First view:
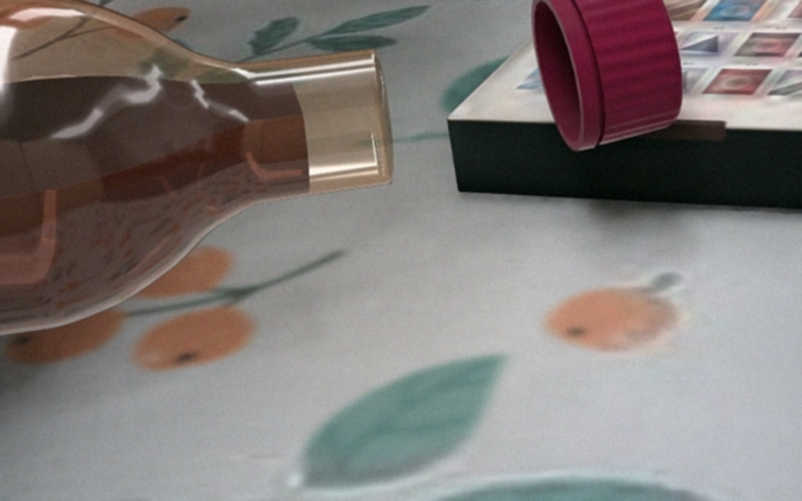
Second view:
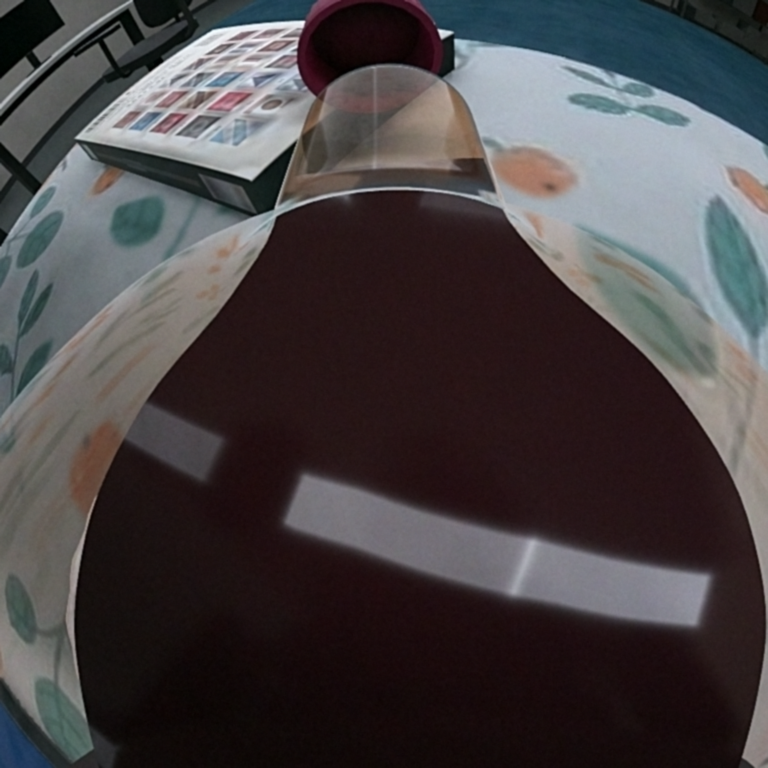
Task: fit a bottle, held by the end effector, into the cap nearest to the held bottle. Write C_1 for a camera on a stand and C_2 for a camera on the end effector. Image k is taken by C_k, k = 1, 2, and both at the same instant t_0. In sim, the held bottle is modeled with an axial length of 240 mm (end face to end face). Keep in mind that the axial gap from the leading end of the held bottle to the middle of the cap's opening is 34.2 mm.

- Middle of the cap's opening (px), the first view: (558, 71)
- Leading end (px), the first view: (382, 116)
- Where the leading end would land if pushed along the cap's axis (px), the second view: (371, 56)
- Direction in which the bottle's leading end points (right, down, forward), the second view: [-0.01, -0.92, 0.39]
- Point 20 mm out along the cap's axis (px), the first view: (455, 97)
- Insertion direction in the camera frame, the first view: [0.96, -0.25, 0.15]
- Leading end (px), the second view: (389, 140)
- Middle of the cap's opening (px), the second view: (370, 57)
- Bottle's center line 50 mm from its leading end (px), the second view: (403, 521)
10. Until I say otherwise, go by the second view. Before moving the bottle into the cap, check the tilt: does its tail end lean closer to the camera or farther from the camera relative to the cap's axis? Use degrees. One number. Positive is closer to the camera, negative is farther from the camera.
6
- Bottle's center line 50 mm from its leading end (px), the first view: (111, 151)
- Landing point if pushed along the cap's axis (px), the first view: (558, 71)
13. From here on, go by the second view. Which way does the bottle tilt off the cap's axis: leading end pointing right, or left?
Right
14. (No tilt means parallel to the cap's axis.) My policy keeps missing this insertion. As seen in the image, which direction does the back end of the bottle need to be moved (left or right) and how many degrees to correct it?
Right, 4 degrees
